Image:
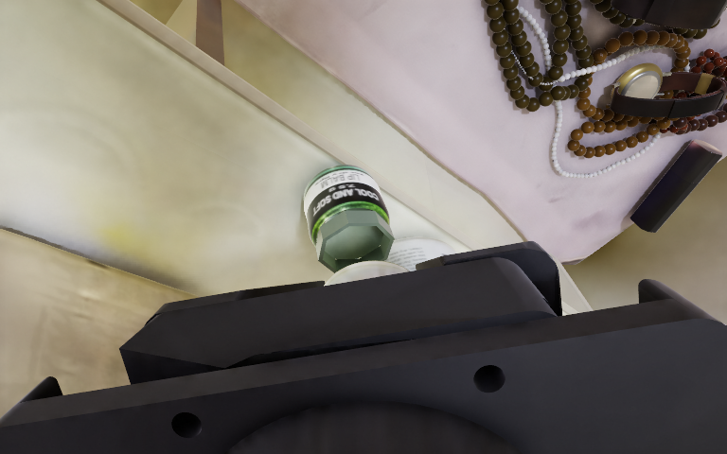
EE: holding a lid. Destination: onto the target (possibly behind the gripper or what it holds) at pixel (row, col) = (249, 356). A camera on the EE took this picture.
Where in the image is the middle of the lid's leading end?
(371, 298)
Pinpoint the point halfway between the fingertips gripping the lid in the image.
(373, 291)
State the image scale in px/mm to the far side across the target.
1.9
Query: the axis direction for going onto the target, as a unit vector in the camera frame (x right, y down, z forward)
[-0.22, -0.69, 0.69]
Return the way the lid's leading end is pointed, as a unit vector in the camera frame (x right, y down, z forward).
[-0.06, -0.62, 0.78]
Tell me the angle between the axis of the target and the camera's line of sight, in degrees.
49°
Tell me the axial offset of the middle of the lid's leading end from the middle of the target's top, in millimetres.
22 mm
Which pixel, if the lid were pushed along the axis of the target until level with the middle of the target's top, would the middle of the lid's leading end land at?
(357, 248)
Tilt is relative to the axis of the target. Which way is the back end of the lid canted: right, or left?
It's canted left.
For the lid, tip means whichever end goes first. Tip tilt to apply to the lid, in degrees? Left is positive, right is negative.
+8°
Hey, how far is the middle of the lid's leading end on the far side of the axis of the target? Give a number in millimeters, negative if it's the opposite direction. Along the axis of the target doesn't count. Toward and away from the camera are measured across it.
0
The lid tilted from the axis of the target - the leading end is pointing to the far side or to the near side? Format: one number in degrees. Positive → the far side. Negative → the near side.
8
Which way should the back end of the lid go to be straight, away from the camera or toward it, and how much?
Away from the camera, 8 degrees.
